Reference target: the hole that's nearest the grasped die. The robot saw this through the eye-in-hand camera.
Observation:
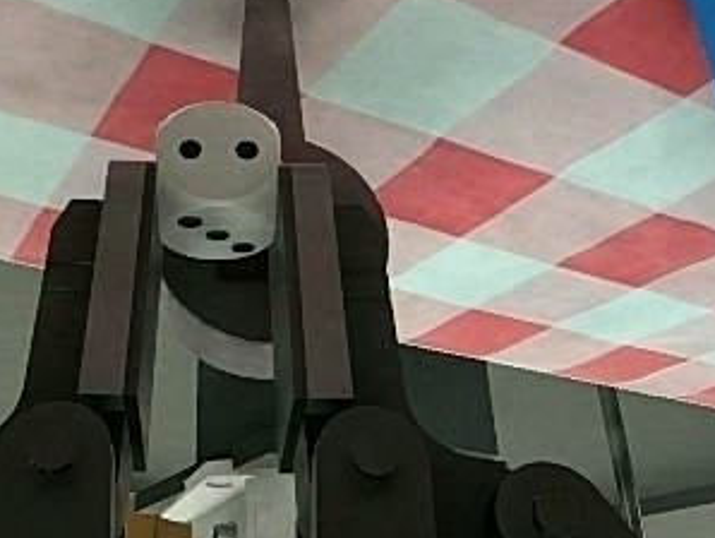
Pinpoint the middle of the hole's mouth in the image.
(270, 232)

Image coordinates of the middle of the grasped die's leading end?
(216, 211)

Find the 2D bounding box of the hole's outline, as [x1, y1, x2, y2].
[215, 184, 326, 282]

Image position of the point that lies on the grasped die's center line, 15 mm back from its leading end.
(218, 159)

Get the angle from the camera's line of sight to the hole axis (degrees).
29°

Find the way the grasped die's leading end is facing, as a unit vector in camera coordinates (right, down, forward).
[-0.03, 0.45, 0.89]

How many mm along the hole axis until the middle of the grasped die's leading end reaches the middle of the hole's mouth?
11 mm

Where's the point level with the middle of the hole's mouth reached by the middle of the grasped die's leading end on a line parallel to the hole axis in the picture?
(214, 242)

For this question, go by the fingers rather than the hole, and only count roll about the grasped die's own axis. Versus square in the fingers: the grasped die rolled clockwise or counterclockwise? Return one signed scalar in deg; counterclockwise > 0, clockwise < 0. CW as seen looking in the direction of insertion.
1

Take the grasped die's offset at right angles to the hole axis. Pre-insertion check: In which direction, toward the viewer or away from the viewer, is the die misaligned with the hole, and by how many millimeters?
Toward the viewer, 3 mm

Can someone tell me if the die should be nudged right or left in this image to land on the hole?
It should be nudged right.

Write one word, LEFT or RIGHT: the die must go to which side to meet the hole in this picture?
RIGHT

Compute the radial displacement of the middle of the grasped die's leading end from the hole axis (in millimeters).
10 mm
